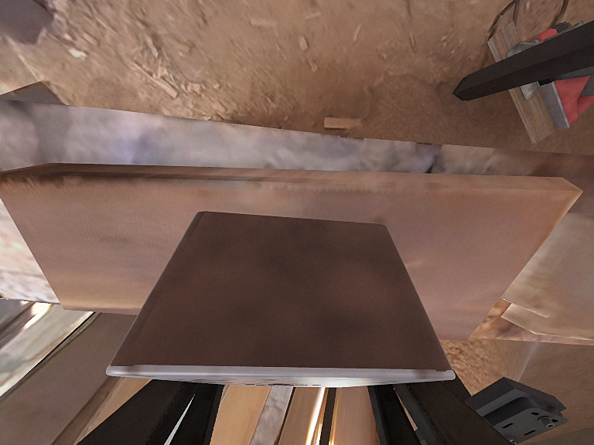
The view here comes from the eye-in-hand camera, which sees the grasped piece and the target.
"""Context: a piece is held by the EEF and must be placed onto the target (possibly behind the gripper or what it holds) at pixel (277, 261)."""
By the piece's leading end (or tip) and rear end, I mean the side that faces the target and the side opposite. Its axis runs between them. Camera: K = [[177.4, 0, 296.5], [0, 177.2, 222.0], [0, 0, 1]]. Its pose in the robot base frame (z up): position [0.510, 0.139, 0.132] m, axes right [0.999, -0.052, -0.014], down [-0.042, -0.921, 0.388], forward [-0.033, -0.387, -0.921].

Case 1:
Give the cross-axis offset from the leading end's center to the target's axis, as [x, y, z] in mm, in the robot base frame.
[-14.5, -0.3, 0.0]
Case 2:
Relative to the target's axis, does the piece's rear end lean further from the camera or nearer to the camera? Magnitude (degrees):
Further, 24°
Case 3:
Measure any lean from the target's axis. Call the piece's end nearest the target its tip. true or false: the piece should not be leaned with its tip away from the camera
false
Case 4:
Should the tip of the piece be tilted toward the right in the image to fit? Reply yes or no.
yes
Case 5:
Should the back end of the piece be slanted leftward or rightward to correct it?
It should be slanted leftward.
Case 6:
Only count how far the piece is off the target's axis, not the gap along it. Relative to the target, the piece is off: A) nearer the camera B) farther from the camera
A
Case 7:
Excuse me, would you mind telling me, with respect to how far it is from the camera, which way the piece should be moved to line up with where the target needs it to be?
Farther from the camera
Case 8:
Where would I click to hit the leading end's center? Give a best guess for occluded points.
[296, 296]
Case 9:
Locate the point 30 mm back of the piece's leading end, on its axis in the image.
[295, 366]
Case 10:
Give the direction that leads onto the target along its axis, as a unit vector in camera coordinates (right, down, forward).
[0.01, -0.39, 0.92]
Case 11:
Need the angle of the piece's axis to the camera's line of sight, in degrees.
69°
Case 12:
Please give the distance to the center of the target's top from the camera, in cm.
13.5 cm
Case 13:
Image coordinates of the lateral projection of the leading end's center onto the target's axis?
[270, 297]
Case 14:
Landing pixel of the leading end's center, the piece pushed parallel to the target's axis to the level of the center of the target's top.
[297, 260]
